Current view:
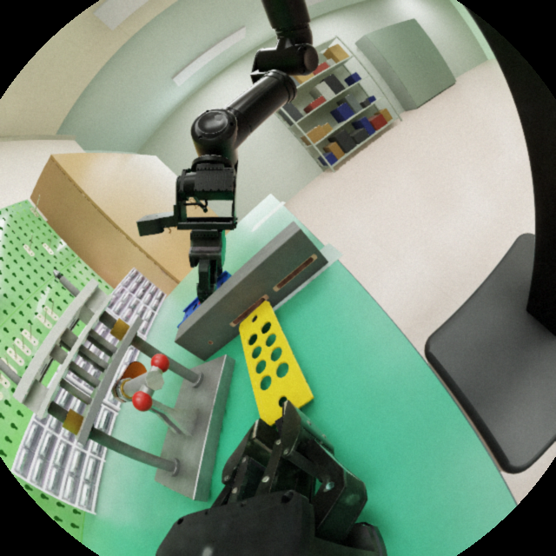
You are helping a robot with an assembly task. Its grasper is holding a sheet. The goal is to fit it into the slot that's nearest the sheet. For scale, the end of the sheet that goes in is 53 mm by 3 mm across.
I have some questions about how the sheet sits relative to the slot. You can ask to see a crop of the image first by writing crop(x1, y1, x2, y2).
crop(180, 270, 370, 460)
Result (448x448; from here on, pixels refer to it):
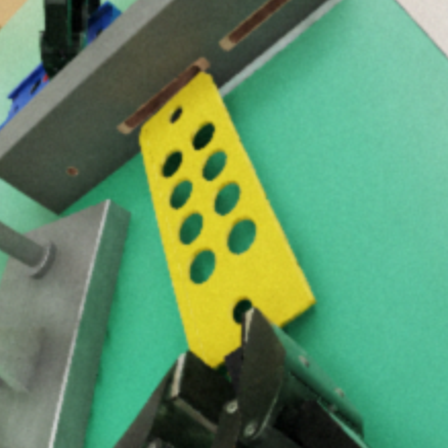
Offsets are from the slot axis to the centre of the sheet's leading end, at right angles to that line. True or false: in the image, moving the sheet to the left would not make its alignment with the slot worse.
True
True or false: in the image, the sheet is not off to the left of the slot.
True
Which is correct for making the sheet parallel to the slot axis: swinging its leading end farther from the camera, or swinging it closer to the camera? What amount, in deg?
1.2° closer
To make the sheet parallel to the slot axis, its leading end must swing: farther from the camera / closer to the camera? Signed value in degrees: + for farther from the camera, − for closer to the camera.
-1.2
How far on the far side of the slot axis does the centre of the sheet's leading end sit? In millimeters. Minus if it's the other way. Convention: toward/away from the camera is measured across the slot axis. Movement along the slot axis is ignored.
-5
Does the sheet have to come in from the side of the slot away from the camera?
No
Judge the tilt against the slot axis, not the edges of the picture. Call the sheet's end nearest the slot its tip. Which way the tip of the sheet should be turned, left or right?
It should be turned to the right.
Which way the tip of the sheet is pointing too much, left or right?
It points too much to the left.
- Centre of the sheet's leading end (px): [171, 100]
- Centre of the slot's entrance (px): [162, 97]
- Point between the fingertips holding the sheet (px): [245, 358]
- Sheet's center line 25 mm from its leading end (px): [180, 128]
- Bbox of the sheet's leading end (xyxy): [140, 70, 204, 129]
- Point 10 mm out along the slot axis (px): [162, 108]
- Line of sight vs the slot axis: 35.9°
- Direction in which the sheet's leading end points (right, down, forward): [-0.27, -0.43, 0.86]
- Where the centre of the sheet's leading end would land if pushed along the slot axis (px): [171, 90]
